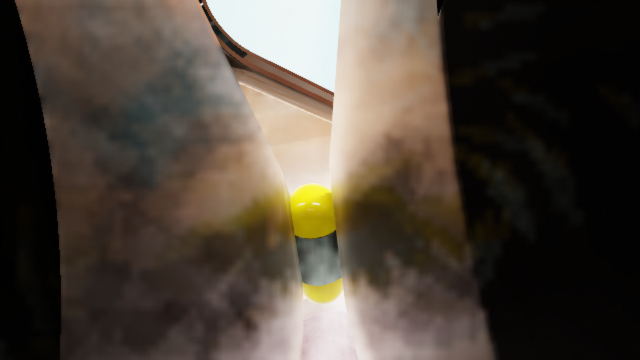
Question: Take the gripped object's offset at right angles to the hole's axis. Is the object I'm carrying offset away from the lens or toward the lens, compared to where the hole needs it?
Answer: It's offset away from the lens.

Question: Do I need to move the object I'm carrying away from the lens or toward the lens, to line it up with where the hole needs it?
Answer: I need to move it toward the lens.
